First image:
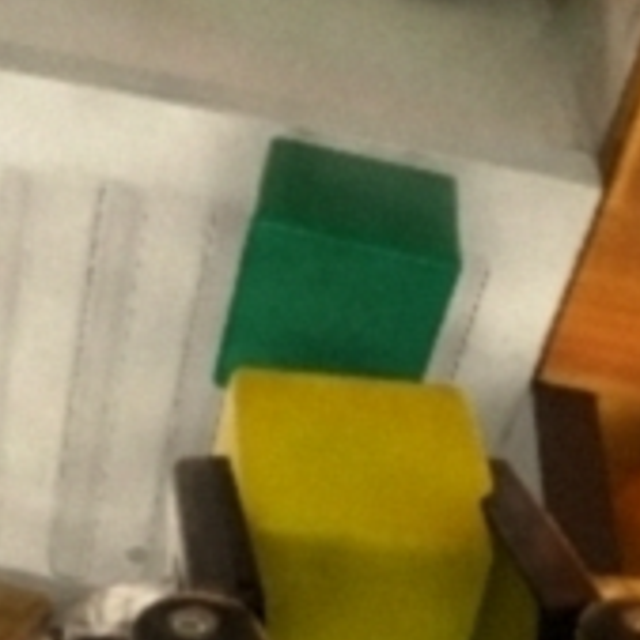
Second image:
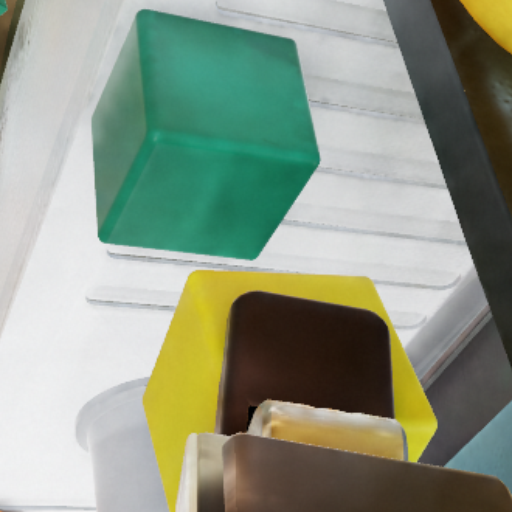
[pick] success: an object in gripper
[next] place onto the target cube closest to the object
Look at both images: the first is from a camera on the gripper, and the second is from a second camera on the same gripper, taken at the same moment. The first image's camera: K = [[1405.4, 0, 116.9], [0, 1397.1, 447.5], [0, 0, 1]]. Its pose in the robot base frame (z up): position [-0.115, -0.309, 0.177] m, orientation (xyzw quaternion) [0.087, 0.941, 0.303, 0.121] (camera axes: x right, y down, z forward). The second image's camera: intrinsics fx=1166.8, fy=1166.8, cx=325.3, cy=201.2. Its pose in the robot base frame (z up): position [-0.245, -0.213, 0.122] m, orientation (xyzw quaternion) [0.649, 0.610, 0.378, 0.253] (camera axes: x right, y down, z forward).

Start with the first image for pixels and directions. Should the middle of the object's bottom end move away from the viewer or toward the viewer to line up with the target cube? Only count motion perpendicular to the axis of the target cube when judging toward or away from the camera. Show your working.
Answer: The first image: leading end at (324, 461), target cube at (331, 332)
The second image: leading end at (254, 335), target cube at (209, 206)
Let g be the gap along the axis, d the offset away from the first image's camera, and s the offset to the right in the first image
s ≈ 0.7 mm
In the first image it looks 16.6 mm out along the axis: 0.53 g + 0.85 d = 16.6
In the second image it looks 20.6 mm out along the axis: 0.8 g + 0.17 d - 0.58 s = 20.6
Solving: g = 25.5 mm, d = 3.6 mm
Answer: toward
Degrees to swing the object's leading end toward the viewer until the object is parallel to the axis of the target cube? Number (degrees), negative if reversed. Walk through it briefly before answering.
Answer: Leading end at (324, 461)
20 mm back along its center line: (343, 574)
If it were straight, that would be at (313, 563)
The difference has a component of 9.9 px away from the viewer
At about 6.39 px/mm, that's 9.9 / 6.39 = 1.5 mm
Its back end leans asin(1.5 / 20) = 4° that way, so its leading end points toward the viewer
Answer: -4
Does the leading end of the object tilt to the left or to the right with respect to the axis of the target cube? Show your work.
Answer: Leading end at (324, 461)
20 mm back along its center line: (343, 574)
If it were straight, that would be at (313, 563)
The difference has a component of 30.9 px to the right
At about 8.64 px/mm, that's 30.9 / 8.64 = 3.6 mm
Its back end leans asin(3.6 / 20) = 10° that way, so its leading end points to the left
Answer: left
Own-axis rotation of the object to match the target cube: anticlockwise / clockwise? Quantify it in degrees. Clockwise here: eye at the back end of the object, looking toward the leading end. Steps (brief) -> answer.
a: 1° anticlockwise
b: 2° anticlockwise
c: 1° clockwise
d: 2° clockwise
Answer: Across its leading end, its midline runs from (212, 451) to (434, 471)
Matched to the target cube, that would run from (212, 448) to (433, 473)
So it's rolled about 2° anticlockwise
Answer: d
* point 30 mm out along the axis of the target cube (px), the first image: (318, 458)
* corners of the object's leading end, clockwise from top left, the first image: (232, 359), (467, 381), (405, 551), (193, 533)
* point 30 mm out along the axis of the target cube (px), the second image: (234, 364)
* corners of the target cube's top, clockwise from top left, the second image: (152, 136), (325, 162), (257, 265), (97, 248)
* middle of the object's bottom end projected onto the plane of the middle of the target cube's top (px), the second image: (232, 203)
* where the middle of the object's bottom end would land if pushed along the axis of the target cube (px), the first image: (334, 354)
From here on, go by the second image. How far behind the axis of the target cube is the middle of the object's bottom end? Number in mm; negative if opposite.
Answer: +0.4
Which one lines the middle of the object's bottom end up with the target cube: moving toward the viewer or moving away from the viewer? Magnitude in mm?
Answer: toward, 0.4 mm
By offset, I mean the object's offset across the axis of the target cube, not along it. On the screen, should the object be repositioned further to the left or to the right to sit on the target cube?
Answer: It should be repositioned further to the left.
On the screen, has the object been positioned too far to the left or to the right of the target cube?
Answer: It has been positioned too far to the right.
